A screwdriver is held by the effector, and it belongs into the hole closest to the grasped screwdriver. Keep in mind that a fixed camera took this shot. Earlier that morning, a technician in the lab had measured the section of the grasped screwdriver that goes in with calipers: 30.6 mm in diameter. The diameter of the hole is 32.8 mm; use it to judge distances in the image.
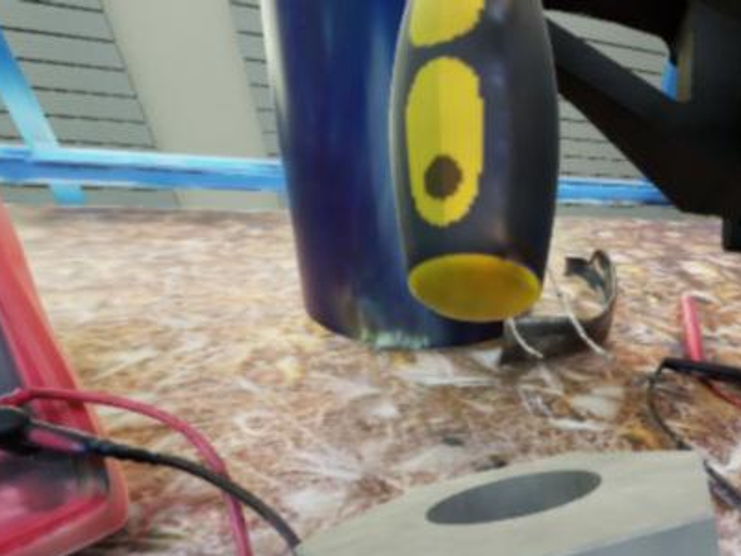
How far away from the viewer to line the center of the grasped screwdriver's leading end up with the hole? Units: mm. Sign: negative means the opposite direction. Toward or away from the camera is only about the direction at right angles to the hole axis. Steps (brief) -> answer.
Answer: Leading end at (476, 307), hole at (514, 493)
Gap along the axis ≈ 35.0 mm
Pushed straight in, it lands at (513, 489)
Its miss has a component of 4.1 px away from the viewer
Scale that way ≈ 1.14 px/mm
Offset = 4.1 / 1.14 = 3.6 mm
Answer: -3.6

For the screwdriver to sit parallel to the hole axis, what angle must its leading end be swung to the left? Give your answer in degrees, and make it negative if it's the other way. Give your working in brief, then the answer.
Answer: Leading end at (476, 307)
50 mm back along its center line: (478, 64)
If it were straight, that would be at (415, 9)
The difference has a component of 53.8 px to the right
At about 5.45 px/mm, that's 53.8 / 5.45 = 9.9 mm
Its back end leans asin(9.9 / 50) = 11° that way, so its leading end points to the left
Answer: -11

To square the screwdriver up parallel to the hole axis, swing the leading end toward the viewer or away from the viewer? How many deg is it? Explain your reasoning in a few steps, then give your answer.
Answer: If it were straight, the screwdriver would be seen about 102° from end-on
It's seen about 114° from end-on
Its back end leans 114 - 102 = 12° away from the viewer, so its leading end points toward the viewer
Answer: 12° away

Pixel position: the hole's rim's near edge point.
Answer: (519, 517)

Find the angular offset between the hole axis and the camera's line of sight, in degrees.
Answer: 77

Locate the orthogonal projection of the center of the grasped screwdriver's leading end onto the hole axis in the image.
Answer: (475, 303)
